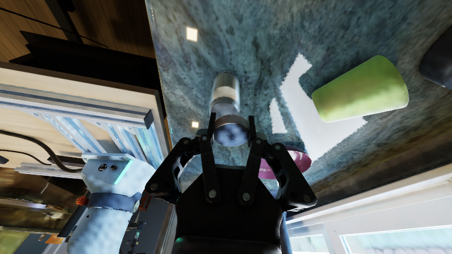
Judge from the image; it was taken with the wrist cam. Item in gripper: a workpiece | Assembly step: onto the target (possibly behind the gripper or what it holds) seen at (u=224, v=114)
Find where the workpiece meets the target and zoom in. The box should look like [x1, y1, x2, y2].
[190, 70, 290, 170]
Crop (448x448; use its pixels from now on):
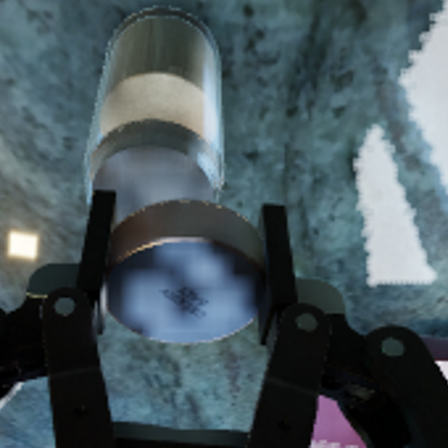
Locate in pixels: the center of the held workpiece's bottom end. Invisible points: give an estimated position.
(184, 257)
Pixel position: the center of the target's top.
(152, 197)
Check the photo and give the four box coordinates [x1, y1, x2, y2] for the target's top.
[85, 142, 219, 244]
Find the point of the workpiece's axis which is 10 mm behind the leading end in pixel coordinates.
(183, 284)
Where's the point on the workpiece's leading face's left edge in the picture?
(104, 253)
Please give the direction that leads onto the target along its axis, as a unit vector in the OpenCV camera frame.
[0.05, -0.73, 0.68]
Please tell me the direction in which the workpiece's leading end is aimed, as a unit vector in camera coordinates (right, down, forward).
[0.04, -0.72, 0.69]
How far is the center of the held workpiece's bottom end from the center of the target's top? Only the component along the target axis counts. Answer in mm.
18.7 mm
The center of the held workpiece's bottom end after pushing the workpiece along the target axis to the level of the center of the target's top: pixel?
(185, 213)
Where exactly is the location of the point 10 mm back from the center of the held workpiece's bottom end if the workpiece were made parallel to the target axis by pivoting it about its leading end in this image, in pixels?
(183, 284)
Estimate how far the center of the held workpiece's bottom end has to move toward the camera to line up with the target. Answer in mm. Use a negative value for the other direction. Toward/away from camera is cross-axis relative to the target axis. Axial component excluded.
+5.6
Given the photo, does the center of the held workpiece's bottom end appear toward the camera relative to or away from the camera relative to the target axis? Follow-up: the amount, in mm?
Away, 5.6 mm
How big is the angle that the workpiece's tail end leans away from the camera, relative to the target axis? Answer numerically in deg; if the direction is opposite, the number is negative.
-1
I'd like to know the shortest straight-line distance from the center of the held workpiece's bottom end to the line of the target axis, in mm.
11.8 mm
